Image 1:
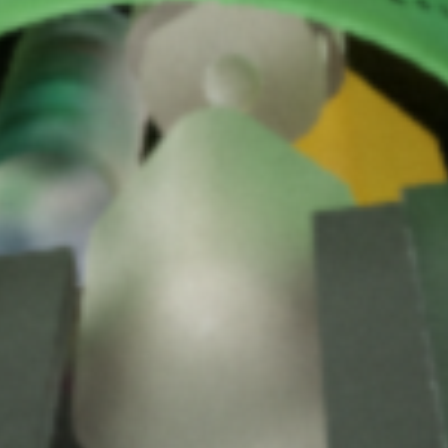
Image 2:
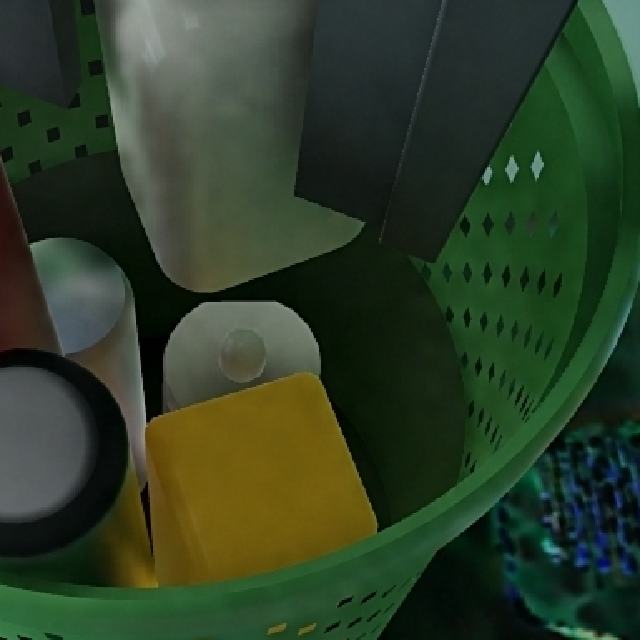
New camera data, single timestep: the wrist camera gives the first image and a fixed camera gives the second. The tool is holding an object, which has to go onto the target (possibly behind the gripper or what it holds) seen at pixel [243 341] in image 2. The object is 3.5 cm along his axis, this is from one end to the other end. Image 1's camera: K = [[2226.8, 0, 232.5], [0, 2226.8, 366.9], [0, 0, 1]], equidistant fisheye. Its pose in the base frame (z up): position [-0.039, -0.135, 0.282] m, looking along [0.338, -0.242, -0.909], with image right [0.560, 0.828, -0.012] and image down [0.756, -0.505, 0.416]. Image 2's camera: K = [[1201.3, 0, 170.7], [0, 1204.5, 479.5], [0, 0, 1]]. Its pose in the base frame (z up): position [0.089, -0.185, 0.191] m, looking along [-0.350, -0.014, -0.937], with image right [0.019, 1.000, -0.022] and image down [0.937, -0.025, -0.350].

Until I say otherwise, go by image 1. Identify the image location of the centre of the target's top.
[232, 94]
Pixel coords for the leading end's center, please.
[222, 231]
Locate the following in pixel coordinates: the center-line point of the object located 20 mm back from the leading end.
[221, 333]
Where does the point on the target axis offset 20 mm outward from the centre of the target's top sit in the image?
[229, 155]
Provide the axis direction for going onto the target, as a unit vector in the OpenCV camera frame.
[0.01, -0.42, 0.91]
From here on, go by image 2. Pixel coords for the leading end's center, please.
[243, 183]
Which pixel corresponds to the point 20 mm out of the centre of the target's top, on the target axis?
[249, 259]
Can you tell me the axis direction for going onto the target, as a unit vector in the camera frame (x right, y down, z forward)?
[0.02, 0.35, 0.94]
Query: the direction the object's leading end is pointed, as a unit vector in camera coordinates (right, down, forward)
[0.06, 0.28, 0.96]
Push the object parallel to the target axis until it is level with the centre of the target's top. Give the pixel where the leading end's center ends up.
[233, 350]
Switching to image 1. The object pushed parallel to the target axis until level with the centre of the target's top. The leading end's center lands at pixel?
[228, 109]
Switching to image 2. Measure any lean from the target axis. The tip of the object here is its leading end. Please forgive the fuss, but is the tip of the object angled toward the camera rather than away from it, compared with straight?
No
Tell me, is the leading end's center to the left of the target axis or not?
Yes
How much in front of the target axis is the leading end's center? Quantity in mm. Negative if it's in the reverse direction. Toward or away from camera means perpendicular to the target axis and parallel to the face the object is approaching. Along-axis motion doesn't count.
1.3
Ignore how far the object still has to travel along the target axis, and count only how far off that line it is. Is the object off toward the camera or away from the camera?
toward the camera
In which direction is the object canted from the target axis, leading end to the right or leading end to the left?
Right
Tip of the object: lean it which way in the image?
Left
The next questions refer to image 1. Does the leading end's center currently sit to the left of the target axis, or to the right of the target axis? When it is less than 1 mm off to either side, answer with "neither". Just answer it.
neither
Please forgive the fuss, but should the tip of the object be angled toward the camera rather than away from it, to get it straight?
No
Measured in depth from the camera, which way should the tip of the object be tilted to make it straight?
Away from the camera
